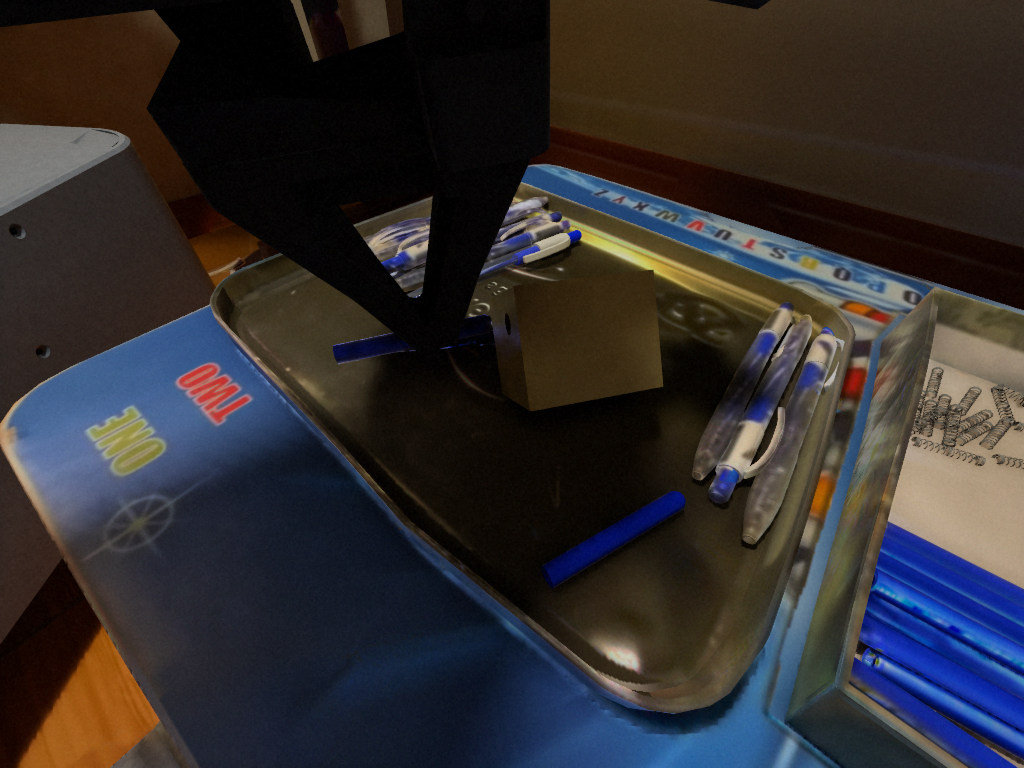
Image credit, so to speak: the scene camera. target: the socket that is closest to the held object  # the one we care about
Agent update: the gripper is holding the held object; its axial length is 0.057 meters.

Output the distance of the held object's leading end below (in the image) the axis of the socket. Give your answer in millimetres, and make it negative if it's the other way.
-1
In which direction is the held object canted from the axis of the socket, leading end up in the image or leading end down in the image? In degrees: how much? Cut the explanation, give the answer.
Up, 4°
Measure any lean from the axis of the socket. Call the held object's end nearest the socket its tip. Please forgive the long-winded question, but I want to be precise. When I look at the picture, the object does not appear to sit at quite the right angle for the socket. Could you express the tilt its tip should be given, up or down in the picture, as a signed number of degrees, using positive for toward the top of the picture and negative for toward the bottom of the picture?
-4°
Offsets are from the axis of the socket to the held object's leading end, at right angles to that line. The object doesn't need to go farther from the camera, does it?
No, it doesn't.
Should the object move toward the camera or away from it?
toward
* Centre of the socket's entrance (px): (507, 323)
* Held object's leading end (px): (491, 322)
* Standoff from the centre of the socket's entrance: 4 mm
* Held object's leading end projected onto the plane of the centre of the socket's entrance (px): (501, 321)
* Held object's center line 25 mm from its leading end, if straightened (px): (424, 331)
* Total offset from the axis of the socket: 10 mm
